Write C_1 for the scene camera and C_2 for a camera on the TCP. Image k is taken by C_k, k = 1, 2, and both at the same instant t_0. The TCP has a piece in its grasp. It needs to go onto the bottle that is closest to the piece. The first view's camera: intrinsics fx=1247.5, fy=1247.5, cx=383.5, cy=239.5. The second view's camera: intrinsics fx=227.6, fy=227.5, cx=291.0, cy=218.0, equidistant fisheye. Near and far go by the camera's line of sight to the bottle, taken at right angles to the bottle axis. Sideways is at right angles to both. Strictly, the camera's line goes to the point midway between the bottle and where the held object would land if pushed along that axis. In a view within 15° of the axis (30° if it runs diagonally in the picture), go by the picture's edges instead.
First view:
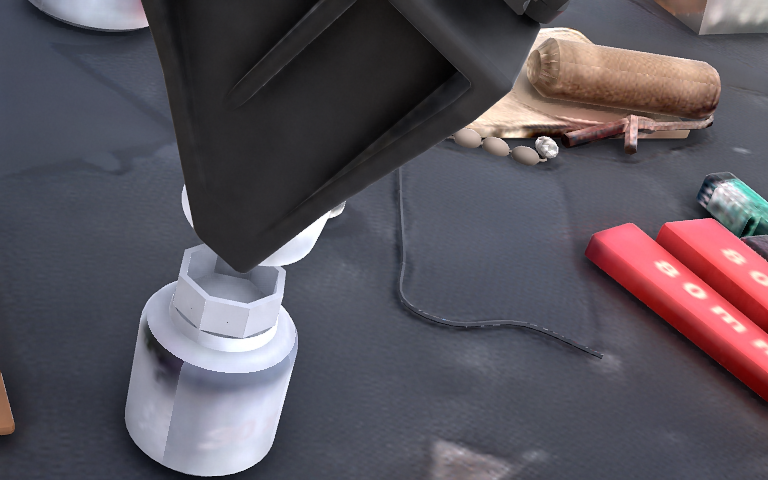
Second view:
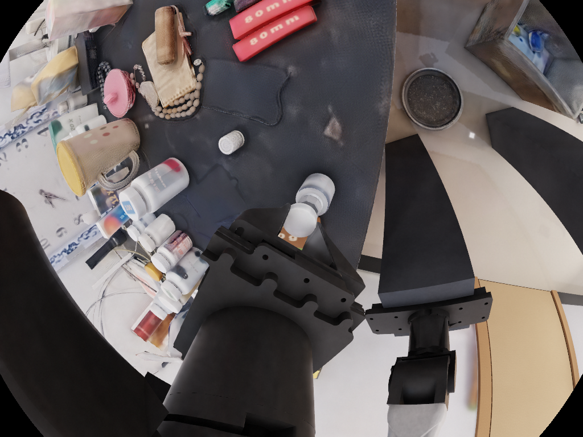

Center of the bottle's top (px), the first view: [233, 272]
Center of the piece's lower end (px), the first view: [247, 219]
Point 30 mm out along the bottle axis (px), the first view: [264, 143]
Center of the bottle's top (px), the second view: [307, 210]
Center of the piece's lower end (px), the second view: [301, 216]
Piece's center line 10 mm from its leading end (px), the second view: [299, 223]
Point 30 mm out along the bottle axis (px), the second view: [295, 231]
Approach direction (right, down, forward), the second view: [0.35, -0.57, 0.74]
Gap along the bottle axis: 11.6 mm
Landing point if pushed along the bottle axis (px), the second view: [305, 209]
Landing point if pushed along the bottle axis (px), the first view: [236, 266]
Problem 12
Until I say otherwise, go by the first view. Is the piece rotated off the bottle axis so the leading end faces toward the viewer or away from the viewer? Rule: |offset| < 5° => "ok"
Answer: Away
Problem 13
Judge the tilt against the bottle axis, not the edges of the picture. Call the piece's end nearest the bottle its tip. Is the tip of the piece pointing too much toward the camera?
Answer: No
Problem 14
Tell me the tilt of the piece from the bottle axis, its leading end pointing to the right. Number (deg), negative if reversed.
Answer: -9
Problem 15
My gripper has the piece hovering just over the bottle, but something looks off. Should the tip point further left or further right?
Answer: Further right.
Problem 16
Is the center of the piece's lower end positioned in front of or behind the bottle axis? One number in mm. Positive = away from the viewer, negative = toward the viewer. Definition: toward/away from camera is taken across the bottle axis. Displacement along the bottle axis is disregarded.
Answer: 2.2
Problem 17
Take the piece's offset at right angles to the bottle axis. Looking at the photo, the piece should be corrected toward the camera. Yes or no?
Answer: Yes
